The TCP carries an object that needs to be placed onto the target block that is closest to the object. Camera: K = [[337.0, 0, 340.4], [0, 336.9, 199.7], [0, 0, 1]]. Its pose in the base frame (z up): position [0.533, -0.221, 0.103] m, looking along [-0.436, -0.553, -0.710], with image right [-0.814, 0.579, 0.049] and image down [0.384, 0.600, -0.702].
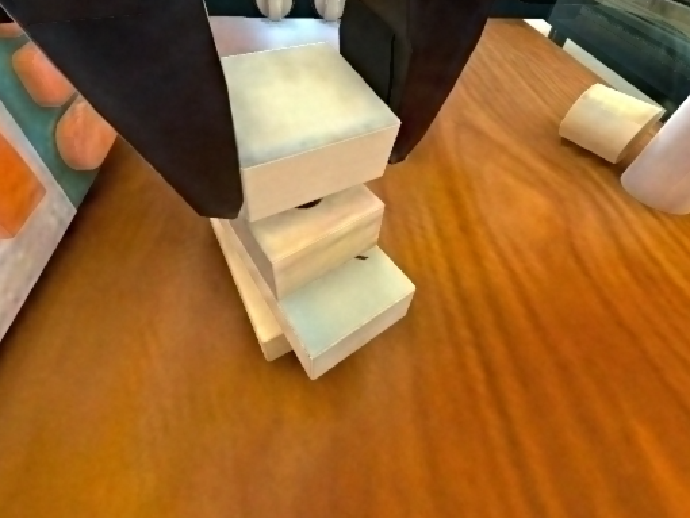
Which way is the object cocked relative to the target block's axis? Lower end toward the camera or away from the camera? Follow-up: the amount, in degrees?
away, 8.3°
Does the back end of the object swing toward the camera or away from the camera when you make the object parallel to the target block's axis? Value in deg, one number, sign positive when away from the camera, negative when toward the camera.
8.3
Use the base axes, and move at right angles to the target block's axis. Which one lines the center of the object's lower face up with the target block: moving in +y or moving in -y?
+y
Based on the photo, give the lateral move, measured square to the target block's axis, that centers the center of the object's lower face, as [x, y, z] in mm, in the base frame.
[0.0, 2.7, 0.0]
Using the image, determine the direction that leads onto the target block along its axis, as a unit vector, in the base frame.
[0.00, 0.00, -1.00]
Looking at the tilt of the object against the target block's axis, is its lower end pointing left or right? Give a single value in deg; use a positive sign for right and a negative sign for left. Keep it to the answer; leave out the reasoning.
-4.0
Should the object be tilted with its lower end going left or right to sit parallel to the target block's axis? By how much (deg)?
right, 4.0°
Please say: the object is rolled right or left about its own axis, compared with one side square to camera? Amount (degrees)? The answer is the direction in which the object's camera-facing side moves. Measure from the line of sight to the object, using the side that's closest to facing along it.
right, 25.4°
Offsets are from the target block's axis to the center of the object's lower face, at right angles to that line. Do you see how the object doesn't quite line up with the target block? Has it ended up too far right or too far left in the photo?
It's ended up too far left.
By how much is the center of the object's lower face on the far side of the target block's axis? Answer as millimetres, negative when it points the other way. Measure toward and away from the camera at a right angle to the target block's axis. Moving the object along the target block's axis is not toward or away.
2
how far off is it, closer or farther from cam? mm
farther, 2 mm
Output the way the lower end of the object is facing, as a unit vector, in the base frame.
[-0.01, -0.16, -0.99]
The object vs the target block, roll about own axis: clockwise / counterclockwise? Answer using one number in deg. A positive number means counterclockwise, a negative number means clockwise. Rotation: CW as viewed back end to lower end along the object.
-5.5
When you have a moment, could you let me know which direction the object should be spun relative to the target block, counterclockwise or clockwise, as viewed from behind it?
Counterclockwise
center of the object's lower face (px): (292, 150)
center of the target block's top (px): (300, 192)
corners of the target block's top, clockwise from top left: (216, 181), (320, 142), (386, 204), (271, 264)
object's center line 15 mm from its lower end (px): (293, 93)
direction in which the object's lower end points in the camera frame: [-0.14, 0.59, 0.79]
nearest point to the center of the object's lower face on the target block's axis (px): (298, 156)
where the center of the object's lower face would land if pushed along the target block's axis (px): (294, 186)
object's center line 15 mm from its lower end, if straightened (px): (287, 87)
